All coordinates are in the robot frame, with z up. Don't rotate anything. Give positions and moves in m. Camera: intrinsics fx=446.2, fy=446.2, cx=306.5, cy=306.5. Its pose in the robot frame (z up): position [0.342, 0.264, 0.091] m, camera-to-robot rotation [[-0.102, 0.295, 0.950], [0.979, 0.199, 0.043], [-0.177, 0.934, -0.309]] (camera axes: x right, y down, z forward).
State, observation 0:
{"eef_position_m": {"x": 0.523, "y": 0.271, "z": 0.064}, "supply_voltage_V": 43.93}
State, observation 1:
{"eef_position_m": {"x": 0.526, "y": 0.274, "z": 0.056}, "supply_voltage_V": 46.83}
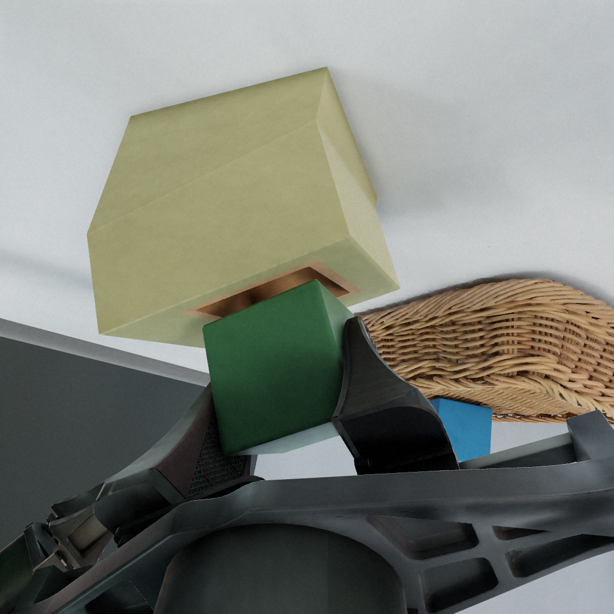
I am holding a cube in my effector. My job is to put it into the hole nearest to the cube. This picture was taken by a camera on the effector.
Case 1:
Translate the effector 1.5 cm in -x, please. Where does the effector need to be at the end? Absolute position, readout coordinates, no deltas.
{"x": 0.511, "y": 0.274, "z": 0.056}
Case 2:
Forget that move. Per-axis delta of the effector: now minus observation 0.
{"x": 0.003, "y": 0.003, "z": -0.008}
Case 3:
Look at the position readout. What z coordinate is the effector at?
0.056
